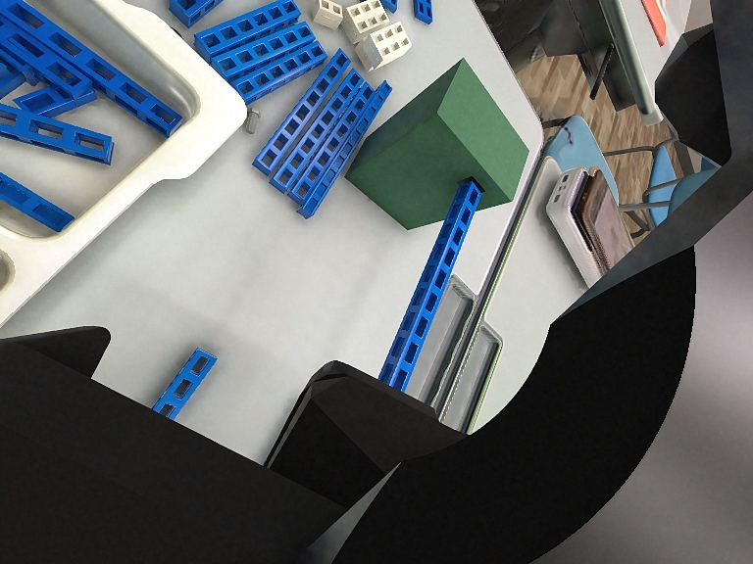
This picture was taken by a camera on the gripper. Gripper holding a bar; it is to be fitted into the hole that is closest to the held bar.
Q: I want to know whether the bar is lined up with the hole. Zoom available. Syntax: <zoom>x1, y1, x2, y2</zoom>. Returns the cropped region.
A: <zoom>420, 150, 520, 250</zoom>
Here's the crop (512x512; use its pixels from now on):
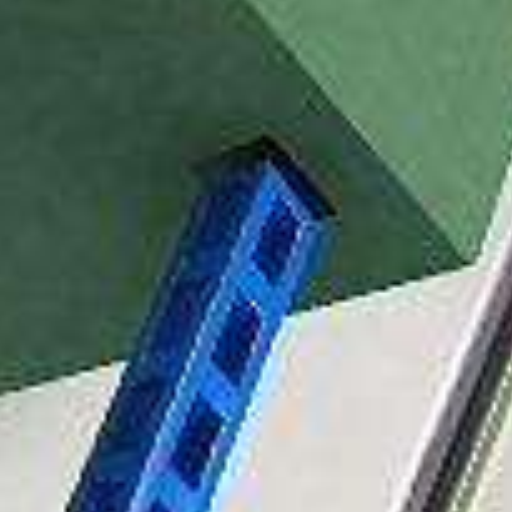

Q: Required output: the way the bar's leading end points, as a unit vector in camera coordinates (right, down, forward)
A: [0.41, -0.86, 0.29]

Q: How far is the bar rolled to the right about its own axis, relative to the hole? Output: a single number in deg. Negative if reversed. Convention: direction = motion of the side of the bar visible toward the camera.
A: 6

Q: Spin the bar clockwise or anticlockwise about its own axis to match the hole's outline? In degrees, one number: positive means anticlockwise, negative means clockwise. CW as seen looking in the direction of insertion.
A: 6

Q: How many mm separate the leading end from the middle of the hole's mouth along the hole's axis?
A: 4 mm

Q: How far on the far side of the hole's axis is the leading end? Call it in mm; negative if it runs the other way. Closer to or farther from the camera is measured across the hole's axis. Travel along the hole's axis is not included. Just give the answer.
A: -3

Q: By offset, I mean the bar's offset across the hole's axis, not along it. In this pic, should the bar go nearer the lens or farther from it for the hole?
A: Farther

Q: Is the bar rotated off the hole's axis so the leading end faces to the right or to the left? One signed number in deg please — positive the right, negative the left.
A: 1

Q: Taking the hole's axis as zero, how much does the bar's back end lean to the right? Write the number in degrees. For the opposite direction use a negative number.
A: -1

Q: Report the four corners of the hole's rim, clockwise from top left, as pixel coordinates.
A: (187, 166), (268, 133), (339, 214), (257, 241)

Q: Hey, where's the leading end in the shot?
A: (261, 202)

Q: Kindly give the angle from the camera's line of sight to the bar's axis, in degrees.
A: 51

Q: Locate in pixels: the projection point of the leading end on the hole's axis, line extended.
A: (251, 218)

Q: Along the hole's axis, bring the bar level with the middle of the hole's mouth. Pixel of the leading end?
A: (272, 173)

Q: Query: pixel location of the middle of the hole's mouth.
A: (262, 189)

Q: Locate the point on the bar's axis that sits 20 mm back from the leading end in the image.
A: (194, 366)

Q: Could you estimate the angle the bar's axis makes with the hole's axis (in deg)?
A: 1
